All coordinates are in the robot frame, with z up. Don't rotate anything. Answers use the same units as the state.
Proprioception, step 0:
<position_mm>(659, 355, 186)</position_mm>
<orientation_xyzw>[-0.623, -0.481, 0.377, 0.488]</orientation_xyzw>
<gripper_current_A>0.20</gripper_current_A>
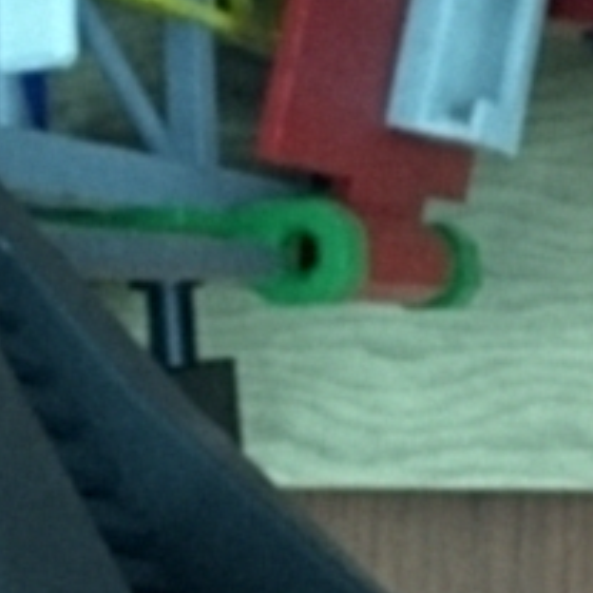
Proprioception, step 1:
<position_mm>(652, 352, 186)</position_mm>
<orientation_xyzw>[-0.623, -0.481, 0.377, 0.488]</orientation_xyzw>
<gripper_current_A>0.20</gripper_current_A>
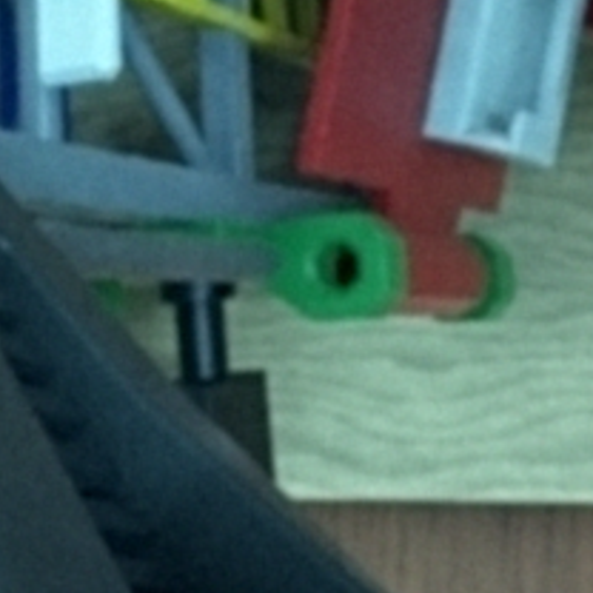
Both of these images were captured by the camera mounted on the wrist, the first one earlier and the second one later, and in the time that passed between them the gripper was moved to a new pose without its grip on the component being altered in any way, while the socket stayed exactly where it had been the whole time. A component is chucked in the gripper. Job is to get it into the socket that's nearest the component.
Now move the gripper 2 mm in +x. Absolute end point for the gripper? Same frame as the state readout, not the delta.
(654, 352, 186)
